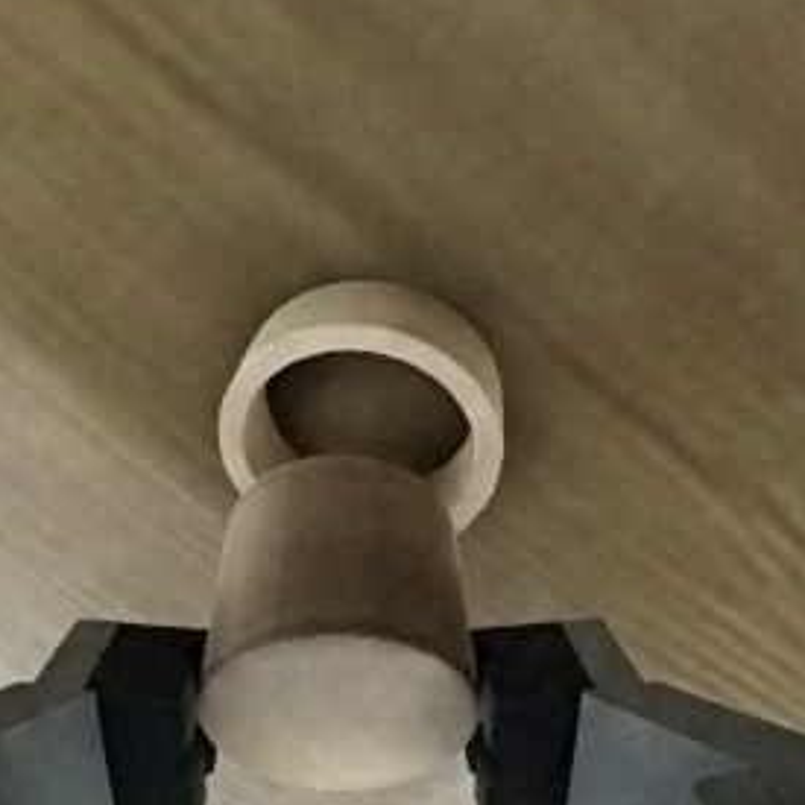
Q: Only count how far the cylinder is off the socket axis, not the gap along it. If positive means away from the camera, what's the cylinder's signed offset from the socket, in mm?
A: +4.2 mm
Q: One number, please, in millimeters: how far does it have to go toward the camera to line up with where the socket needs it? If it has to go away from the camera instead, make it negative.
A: +4.2 mm
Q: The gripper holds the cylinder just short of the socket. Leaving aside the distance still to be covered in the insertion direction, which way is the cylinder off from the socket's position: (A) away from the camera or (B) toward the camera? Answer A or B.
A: A
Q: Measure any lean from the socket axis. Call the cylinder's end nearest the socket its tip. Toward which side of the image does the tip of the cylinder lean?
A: Left
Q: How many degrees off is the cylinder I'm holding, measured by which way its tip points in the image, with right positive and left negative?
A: -8°
